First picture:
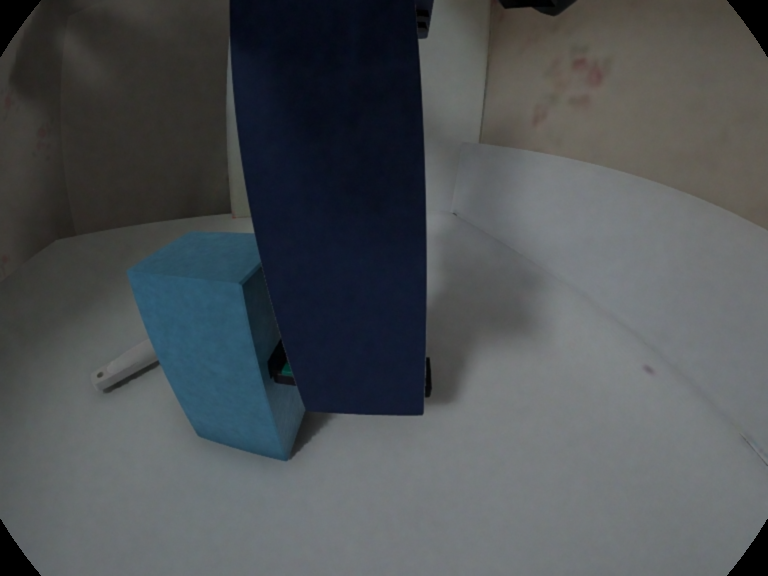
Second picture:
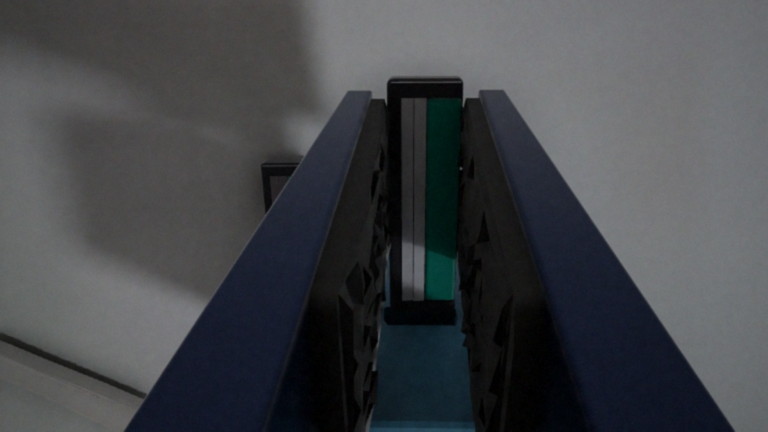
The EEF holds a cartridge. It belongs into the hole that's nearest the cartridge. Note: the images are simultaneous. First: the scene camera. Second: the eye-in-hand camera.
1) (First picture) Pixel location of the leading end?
[279, 363]
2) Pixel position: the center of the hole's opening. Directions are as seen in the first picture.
[277, 355]
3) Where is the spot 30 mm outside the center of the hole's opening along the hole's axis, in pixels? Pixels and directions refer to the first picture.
[395, 371]
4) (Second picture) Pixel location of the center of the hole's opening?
[420, 315]
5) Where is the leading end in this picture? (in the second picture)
[422, 307]
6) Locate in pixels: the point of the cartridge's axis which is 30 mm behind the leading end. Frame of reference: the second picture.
[424, 134]
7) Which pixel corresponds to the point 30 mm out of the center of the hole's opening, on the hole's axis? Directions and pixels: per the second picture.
[423, 138]
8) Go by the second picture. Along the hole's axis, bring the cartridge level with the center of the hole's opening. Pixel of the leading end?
[422, 308]
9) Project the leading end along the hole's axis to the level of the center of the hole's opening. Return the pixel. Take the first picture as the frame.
[278, 363]
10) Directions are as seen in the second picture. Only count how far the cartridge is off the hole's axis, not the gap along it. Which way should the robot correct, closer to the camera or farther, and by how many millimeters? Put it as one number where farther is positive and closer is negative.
-2.3 mm
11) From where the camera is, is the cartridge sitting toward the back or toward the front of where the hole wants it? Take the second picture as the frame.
back
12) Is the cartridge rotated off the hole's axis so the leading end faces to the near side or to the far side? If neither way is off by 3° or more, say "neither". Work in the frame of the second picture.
neither
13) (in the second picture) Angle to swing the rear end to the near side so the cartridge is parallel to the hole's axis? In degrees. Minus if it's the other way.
-2
